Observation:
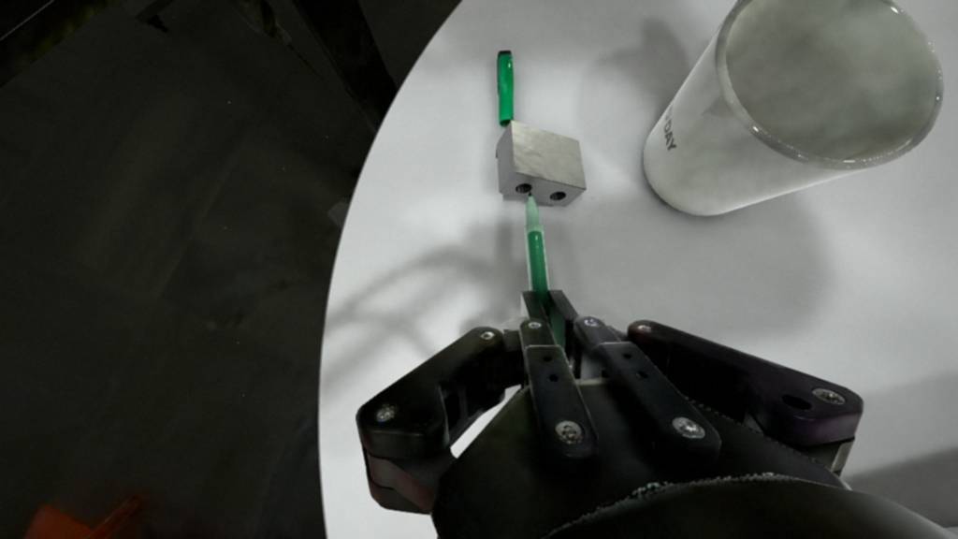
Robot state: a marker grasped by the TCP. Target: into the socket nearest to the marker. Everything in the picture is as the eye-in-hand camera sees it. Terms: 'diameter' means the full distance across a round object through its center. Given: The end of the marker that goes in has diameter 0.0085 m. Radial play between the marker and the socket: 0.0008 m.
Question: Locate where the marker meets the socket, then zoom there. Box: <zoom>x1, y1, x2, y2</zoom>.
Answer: <zoom>470, 160, 570, 260</zoom>
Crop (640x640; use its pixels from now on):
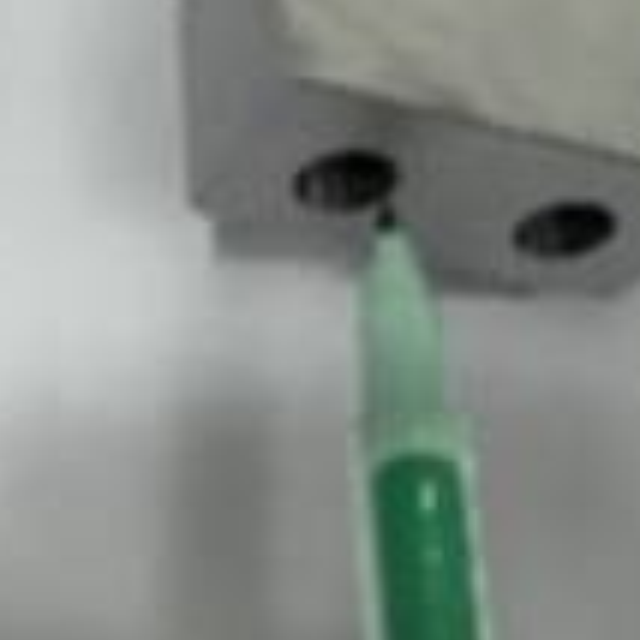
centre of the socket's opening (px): x=346, y=182
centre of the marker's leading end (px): x=384, y=196
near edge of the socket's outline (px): x=342, y=150
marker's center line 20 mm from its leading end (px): x=403, y=381
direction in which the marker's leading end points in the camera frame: [-0.03, -0.93, 0.36]
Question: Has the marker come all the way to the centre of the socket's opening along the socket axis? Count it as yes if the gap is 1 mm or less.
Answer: yes
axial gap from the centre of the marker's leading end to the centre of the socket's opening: 0 mm
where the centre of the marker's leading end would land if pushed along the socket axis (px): x=384, y=194
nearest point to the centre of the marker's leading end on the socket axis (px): x=346, y=183
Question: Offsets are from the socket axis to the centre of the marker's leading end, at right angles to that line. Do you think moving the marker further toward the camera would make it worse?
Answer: No
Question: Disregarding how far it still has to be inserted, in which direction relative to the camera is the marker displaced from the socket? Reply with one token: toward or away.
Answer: away
